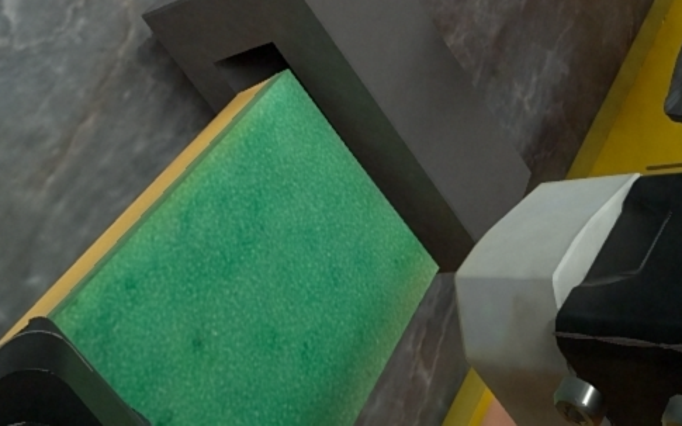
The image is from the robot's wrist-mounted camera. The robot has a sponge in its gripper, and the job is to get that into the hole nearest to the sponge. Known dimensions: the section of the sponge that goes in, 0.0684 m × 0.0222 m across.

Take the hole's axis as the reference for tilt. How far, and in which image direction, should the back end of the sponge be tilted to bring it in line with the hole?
5° to the right
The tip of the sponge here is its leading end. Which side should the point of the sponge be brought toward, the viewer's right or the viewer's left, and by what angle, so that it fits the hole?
The viewer's left, 5°
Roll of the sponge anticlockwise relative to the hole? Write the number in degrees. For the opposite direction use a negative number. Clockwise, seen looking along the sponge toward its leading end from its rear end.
7
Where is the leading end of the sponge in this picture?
(338, 177)
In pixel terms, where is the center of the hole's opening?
(313, 149)
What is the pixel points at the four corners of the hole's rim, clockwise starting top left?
(211, 61), (272, 41), (413, 235), (348, 242)
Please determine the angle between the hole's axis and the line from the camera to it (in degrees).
53°
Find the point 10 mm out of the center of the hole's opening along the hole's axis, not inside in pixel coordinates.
(297, 174)
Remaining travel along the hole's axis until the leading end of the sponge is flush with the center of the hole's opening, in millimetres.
5 mm
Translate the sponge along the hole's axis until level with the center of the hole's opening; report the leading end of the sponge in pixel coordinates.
(345, 165)
